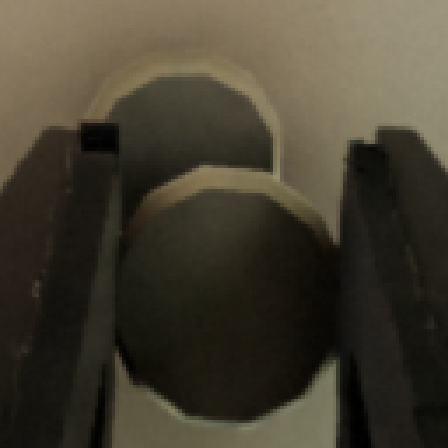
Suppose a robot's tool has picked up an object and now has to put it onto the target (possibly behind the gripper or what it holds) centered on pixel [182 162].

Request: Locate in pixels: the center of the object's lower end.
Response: (226, 283)

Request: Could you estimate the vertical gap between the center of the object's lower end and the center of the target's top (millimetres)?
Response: 14.2

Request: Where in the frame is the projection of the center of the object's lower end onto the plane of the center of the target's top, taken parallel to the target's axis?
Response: (203, 184)

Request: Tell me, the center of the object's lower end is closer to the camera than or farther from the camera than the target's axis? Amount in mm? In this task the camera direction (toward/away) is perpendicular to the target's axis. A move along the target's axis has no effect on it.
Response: 2.1 mm farther

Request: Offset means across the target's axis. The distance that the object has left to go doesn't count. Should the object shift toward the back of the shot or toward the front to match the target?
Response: Toward the front

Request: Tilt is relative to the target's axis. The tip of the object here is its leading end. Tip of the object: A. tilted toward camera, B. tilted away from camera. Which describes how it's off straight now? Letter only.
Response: B

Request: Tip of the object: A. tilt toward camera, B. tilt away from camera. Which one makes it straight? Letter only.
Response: A
